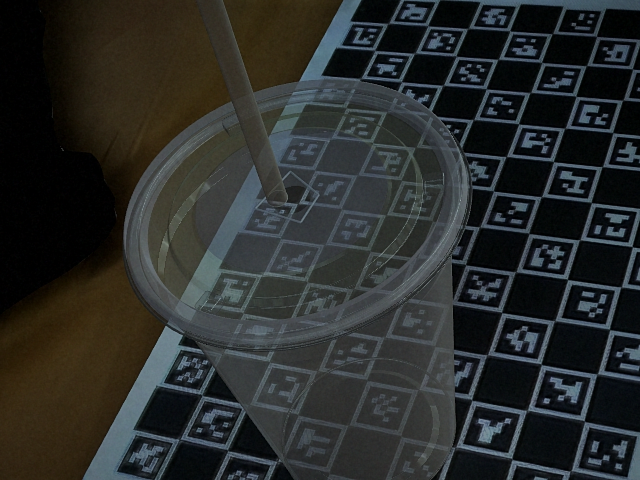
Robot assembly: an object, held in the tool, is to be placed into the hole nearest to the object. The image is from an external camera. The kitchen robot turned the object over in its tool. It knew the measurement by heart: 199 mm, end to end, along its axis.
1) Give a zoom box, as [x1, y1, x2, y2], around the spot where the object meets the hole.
[190, 90, 380, 280]
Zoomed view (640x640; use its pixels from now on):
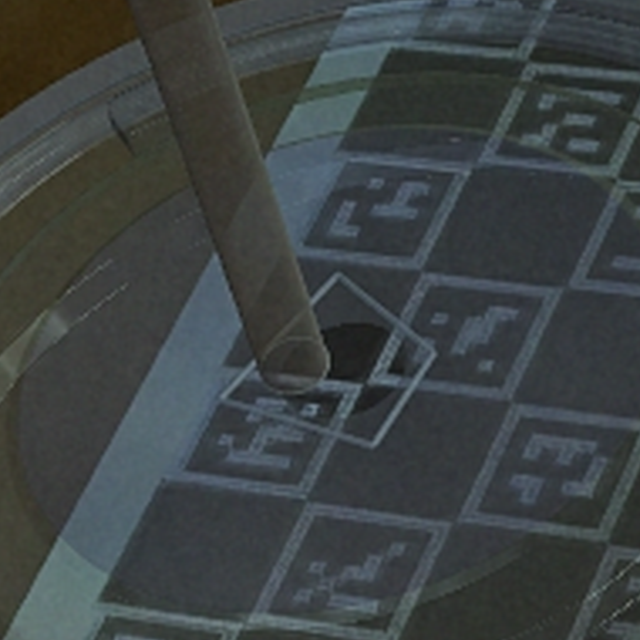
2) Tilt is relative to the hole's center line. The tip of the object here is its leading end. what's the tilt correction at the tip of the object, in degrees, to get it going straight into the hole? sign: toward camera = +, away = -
+7°
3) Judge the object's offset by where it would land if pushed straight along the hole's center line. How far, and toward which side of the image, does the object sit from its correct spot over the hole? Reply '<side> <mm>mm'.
left 2.7mm
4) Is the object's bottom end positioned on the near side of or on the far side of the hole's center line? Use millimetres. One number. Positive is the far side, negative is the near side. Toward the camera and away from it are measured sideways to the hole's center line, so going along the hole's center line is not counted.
-3.9
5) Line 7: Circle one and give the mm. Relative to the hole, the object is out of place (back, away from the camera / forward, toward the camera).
Forward, toward the camera, 3.9 mm
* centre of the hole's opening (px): [326, 359]
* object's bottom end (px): [294, 366]
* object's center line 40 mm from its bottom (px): [187, 52]
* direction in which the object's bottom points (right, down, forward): [0.17, 0.56, 0.81]
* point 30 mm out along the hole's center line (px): [242, 100]
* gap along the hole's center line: 4.2 mm
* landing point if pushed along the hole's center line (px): [306, 400]
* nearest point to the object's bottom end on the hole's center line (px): [315, 325]
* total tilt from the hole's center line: 7°
